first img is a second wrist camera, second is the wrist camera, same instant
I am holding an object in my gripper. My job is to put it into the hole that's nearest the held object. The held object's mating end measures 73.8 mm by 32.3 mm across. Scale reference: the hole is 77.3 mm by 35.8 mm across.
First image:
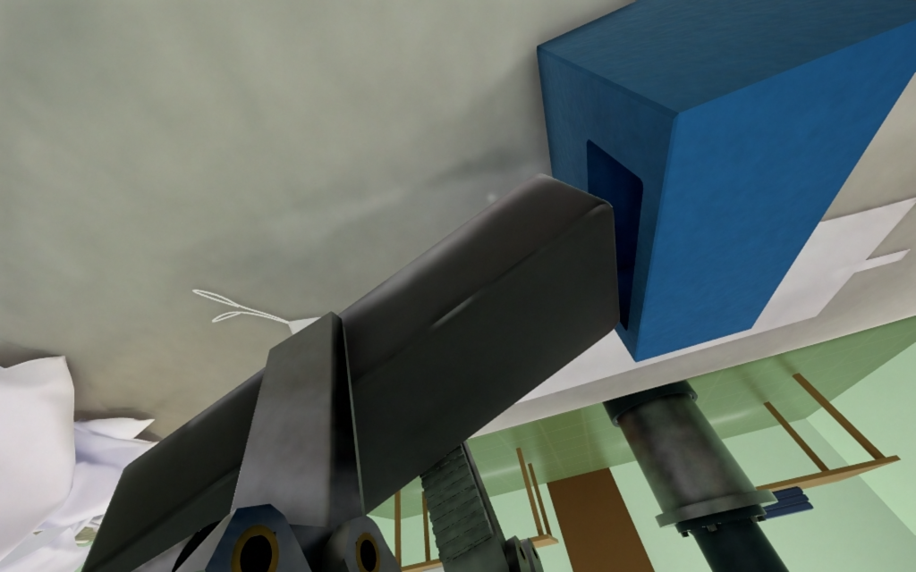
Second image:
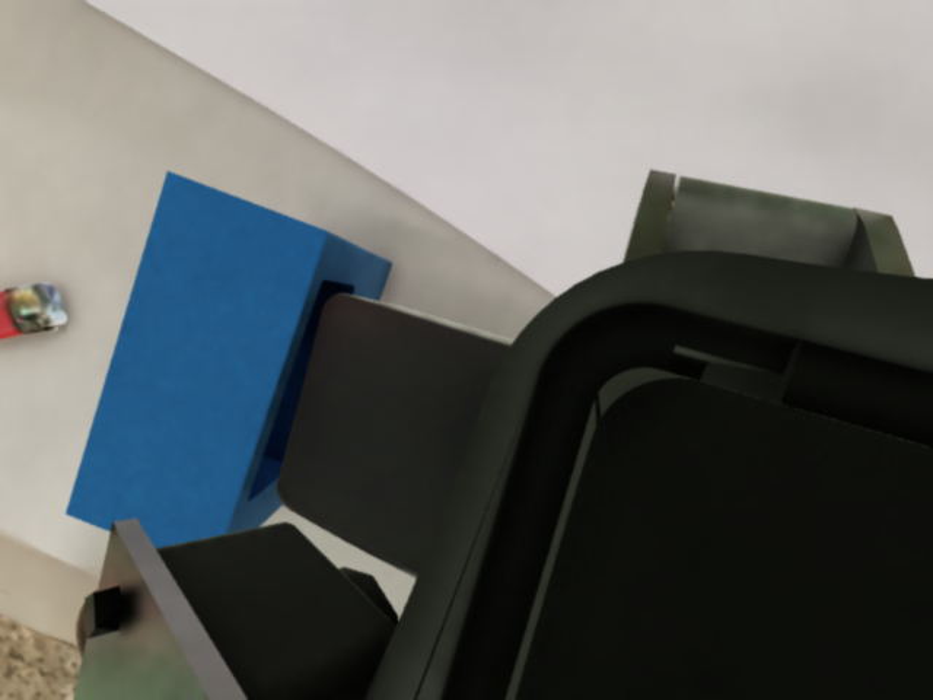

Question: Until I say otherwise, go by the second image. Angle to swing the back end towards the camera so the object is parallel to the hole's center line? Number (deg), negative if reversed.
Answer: -19

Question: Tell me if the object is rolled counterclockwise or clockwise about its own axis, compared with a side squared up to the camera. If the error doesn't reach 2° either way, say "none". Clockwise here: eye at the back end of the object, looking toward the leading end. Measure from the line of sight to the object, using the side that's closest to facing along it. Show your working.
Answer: Across its leading end, its midline runs from [304, 481] to [352, 302]
Square to the camera, that would run from [285, 485] to [367, 309]
So it's rolled about 18° counterclockwise
So: counterclockwise
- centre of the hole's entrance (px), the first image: [609, 245]
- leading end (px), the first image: [587, 253]
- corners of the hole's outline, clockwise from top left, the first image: [586, 134], [644, 181], [627, 332], [591, 278]
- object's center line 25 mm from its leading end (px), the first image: [538, 289]
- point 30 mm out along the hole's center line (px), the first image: [536, 270]
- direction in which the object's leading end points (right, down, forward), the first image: [0.81, -0.58, 0.04]
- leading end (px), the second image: [328, 393]
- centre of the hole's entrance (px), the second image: [305, 385]
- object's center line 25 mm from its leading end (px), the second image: [386, 417]
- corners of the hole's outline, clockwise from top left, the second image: [322, 279], [356, 285], [293, 466], [246, 503]
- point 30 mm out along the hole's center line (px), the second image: [384, 415]
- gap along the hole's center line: 8.5 mm
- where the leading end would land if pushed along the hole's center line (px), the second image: [305, 385]
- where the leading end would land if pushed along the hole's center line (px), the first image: [609, 245]

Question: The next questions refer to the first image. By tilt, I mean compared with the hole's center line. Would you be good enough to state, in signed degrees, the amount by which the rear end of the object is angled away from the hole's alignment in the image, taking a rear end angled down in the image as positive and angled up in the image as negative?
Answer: +17°

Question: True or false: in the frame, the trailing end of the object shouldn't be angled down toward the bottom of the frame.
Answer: True
